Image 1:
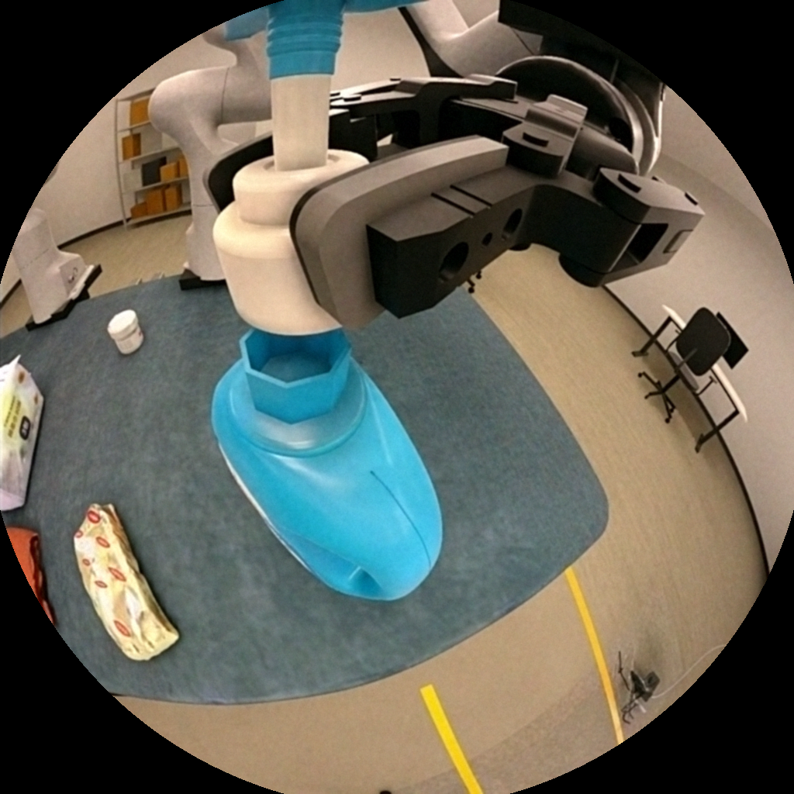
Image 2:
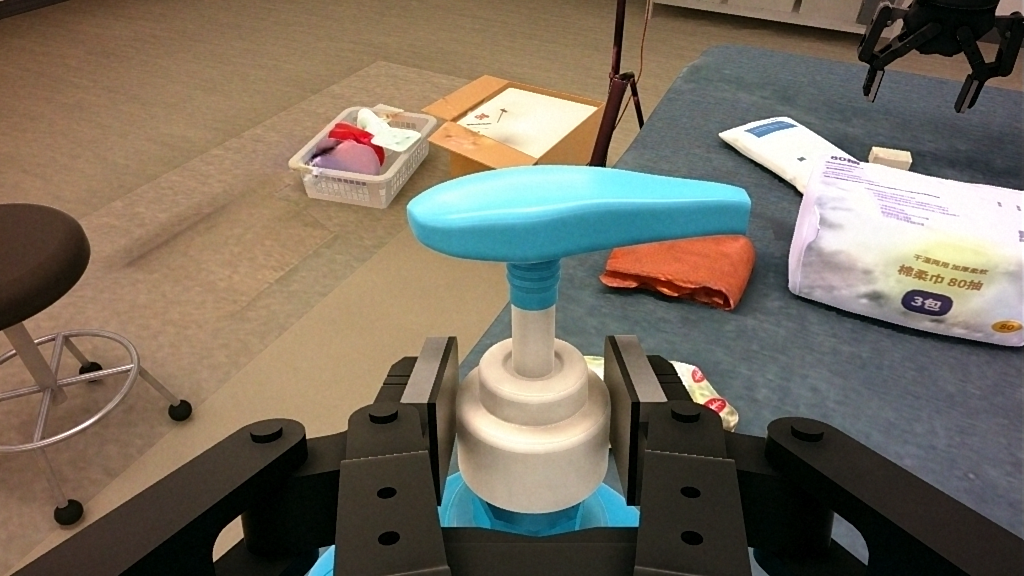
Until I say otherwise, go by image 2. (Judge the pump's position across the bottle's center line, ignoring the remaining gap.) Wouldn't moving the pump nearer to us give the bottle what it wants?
No
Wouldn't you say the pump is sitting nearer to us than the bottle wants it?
Yes
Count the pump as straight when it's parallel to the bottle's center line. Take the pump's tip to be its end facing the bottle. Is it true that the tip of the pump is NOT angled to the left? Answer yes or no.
yes
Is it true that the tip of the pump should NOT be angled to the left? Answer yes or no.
no
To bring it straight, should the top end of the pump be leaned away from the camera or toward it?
Lean it 10 degrees toward the camera.
